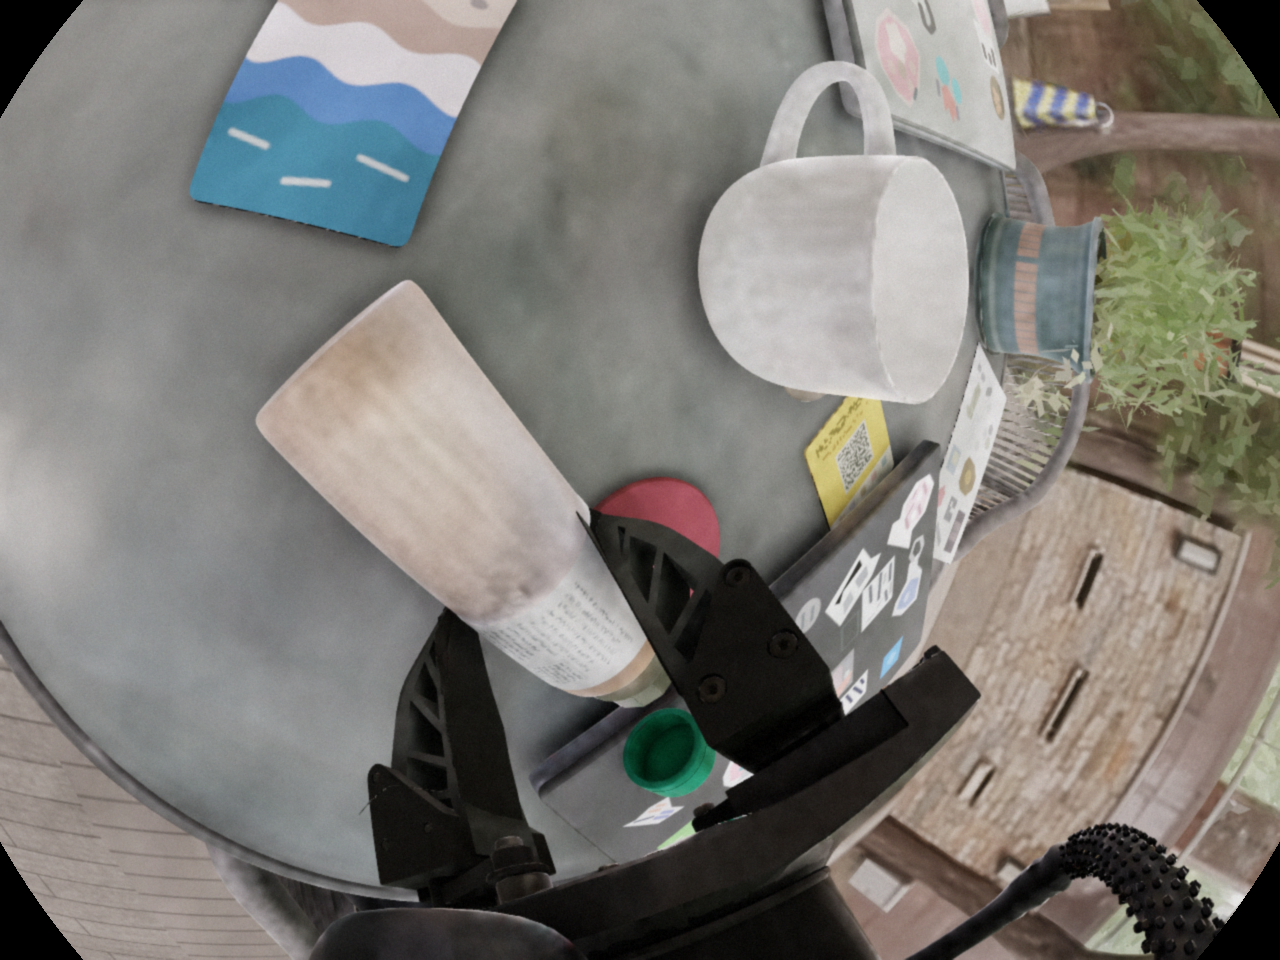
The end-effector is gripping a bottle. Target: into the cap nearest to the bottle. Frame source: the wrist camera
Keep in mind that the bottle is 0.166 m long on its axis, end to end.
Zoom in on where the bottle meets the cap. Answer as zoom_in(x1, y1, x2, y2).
zoom_in(410, 430, 850, 870)
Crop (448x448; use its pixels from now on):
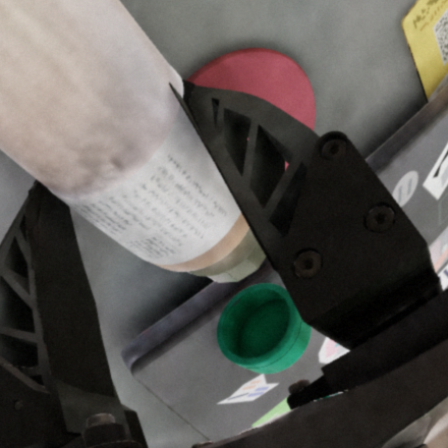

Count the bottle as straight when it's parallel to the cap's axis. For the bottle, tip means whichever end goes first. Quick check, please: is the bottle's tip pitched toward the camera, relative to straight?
No

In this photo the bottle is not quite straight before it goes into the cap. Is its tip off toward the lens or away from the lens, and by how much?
Away from the lens, 7°

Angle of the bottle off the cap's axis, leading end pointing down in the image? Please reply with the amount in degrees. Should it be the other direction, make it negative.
-1

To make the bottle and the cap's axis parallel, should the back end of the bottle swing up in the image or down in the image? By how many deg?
1° up

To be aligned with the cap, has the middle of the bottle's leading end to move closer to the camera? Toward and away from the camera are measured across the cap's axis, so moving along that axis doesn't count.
yes

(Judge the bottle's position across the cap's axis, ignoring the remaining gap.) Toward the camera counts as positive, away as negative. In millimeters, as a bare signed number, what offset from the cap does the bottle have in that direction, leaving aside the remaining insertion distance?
-8.5
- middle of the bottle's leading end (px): [233, 244]
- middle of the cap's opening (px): [254, 322]
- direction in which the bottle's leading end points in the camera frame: [0.46, 0.67, 0.58]
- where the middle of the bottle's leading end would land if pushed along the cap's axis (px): [272, 279]
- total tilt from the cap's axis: 7°
